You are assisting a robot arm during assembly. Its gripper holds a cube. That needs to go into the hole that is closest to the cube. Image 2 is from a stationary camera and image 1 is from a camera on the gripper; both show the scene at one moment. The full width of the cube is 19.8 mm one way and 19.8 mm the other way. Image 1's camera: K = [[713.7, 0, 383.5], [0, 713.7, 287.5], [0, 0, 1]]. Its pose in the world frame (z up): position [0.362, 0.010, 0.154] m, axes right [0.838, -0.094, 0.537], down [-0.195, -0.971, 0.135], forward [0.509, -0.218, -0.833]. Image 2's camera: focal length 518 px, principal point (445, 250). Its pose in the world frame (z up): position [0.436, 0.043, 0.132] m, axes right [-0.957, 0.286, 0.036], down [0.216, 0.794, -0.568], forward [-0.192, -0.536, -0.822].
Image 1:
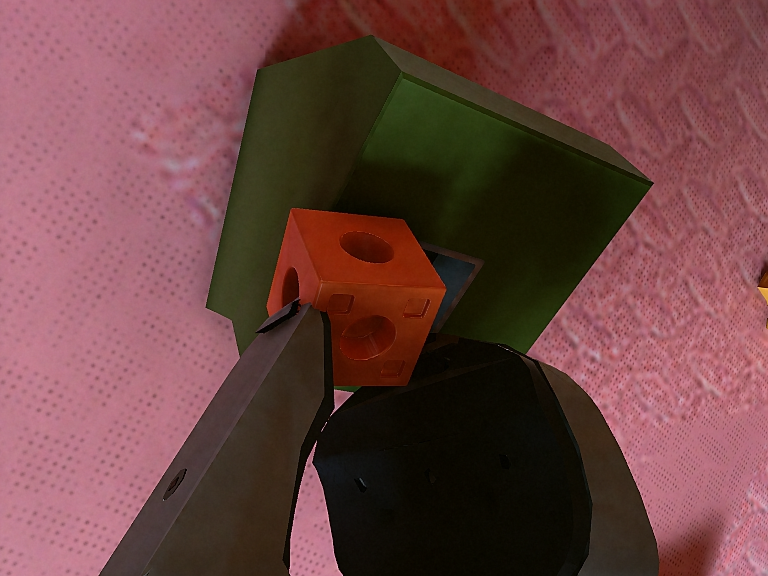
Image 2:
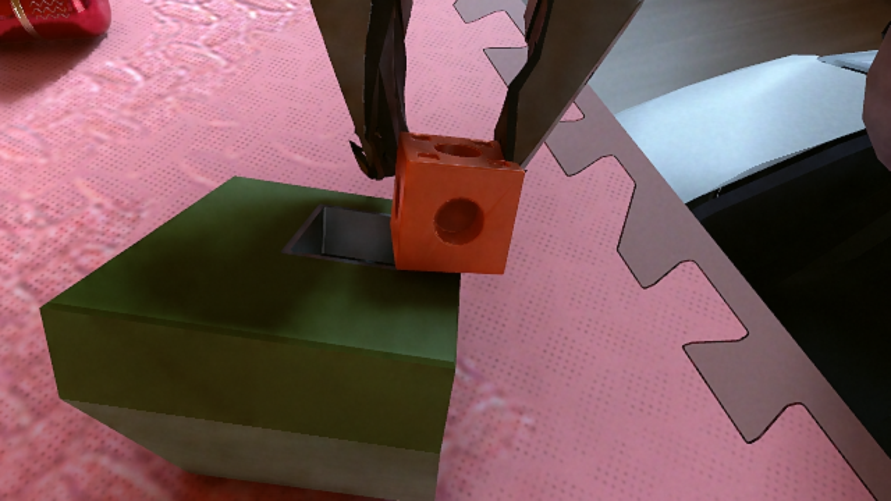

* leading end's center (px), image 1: (334, 262)
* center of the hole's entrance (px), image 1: (392, 301)
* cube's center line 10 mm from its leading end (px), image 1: (350, 298)
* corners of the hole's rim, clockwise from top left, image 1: (367, 232), (476, 264), (414, 358), (308, 337)
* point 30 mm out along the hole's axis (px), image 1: (452, 420)
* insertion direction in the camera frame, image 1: [-0.30, -0.60, 0.74]
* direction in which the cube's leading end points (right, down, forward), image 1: [-0.30, -0.59, 0.75]
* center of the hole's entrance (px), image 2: (366, 235)
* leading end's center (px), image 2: (443, 248)
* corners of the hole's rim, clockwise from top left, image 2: (324, 206), (429, 222), (418, 270), (289, 250)
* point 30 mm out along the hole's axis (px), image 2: (379, 85)
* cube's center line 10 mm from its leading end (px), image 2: (450, 200)
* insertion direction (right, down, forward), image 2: [-0.14, 0.90, 0.42]
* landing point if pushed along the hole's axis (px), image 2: (441, 258)
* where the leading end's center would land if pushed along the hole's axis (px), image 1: (331, 255)

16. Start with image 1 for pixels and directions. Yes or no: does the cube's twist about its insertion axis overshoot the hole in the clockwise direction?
No

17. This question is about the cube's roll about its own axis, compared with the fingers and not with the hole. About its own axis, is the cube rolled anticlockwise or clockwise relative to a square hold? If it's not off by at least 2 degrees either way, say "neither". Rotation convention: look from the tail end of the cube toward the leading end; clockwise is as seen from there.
anticlockwise

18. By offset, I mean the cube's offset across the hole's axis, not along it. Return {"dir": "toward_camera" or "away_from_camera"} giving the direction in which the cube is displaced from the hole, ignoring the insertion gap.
{"dir": "toward_camera"}

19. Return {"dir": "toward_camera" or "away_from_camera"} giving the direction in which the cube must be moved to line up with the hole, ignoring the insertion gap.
{"dir": "away_from_camera"}

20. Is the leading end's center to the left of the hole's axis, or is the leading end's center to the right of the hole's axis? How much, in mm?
6.5 mm left

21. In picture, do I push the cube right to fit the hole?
Yes
